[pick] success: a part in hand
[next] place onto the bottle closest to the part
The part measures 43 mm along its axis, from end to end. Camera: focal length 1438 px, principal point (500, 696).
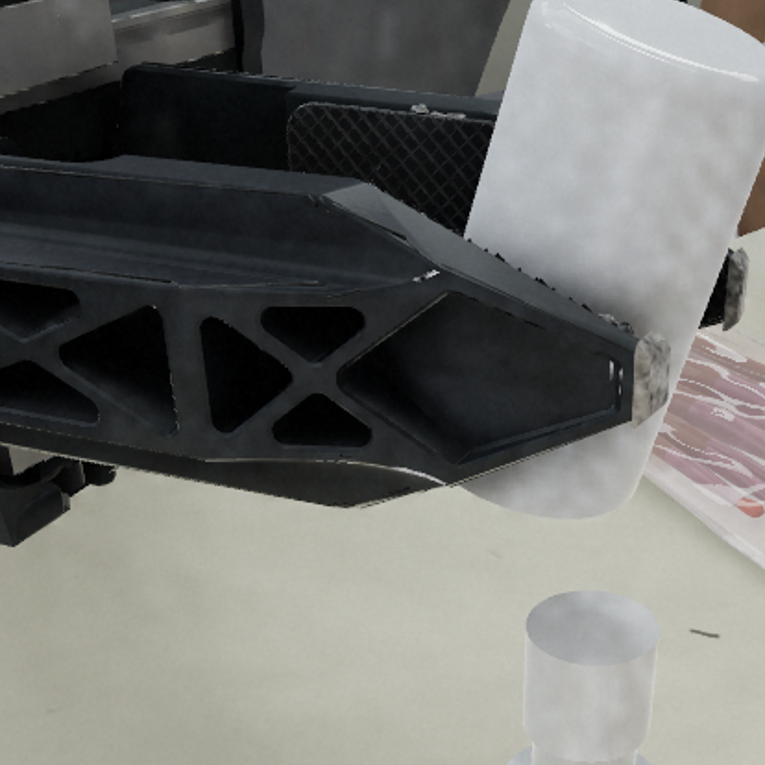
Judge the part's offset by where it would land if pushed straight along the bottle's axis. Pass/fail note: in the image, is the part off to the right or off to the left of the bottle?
Off to the left

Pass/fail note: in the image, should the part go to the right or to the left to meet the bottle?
To the right

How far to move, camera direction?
4.3 mm toward the camera.

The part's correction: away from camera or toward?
Toward the camera.

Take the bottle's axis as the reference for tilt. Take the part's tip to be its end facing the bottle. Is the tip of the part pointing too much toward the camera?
No

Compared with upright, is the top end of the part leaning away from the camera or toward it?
toward

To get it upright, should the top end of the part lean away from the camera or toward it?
away

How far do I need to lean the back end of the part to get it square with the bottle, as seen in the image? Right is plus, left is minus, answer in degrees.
-15°

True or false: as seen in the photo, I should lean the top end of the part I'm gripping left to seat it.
True

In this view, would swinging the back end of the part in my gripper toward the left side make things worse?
No
